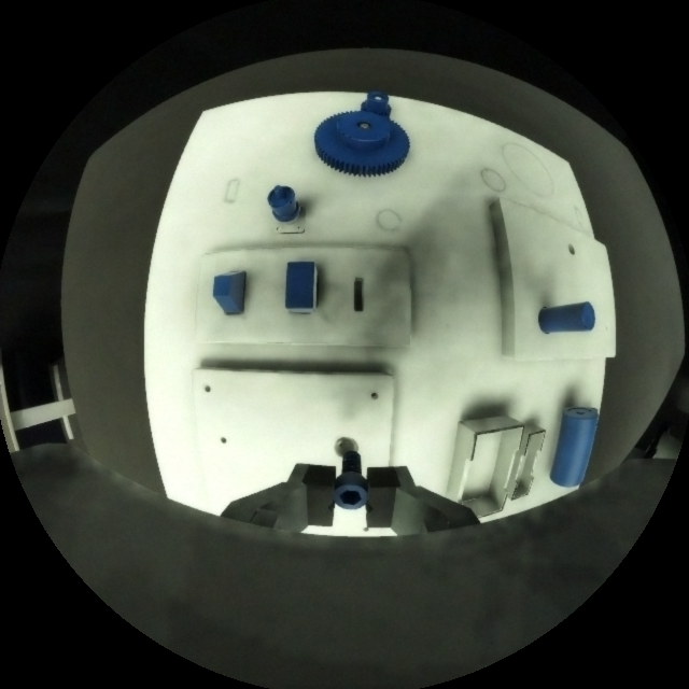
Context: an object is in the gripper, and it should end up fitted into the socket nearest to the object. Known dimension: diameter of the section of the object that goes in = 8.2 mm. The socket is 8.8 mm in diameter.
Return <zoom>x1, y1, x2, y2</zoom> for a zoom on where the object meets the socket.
<zoom>290, 410, 400, 520</zoom>
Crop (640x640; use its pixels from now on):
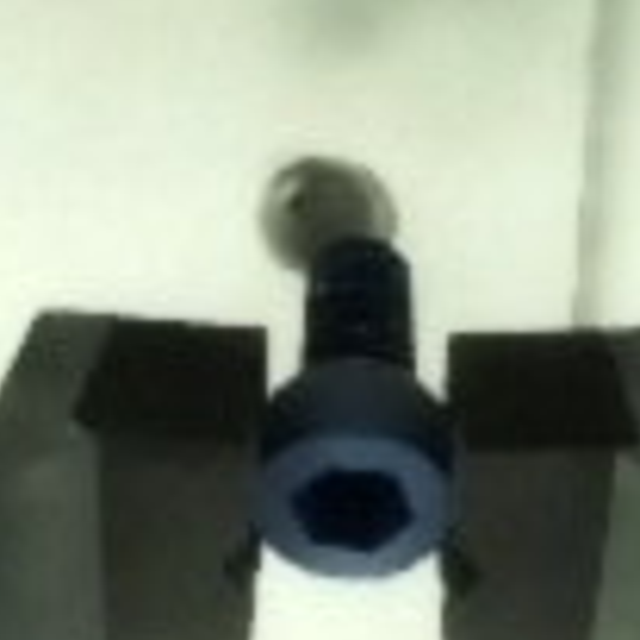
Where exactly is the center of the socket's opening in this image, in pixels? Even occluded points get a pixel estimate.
(328, 223)
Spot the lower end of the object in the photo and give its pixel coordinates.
(359, 278)
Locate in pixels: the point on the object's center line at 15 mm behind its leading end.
(354, 388)
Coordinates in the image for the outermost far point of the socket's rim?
(333, 266)
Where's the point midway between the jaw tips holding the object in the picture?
(355, 408)
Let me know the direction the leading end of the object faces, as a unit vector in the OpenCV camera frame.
[0.05, -0.08, 1.00]
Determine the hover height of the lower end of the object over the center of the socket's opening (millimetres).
19.1
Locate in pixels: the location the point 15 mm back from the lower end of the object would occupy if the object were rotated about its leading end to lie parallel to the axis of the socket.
(372, 376)
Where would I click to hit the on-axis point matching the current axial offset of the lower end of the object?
(337, 325)
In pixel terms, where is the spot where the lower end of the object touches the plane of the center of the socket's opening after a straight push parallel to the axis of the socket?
(347, 181)
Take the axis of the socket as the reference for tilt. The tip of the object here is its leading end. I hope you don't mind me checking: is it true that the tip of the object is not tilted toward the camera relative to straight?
No
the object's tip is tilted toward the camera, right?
yes
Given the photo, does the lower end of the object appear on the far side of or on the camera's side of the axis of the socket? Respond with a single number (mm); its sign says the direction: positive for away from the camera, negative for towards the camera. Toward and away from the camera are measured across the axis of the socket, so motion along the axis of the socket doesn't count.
-4.1
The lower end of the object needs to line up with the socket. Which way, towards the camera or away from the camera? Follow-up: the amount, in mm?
4.1 mm away
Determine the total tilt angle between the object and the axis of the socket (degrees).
6
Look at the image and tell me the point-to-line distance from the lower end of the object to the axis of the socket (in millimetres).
4.6
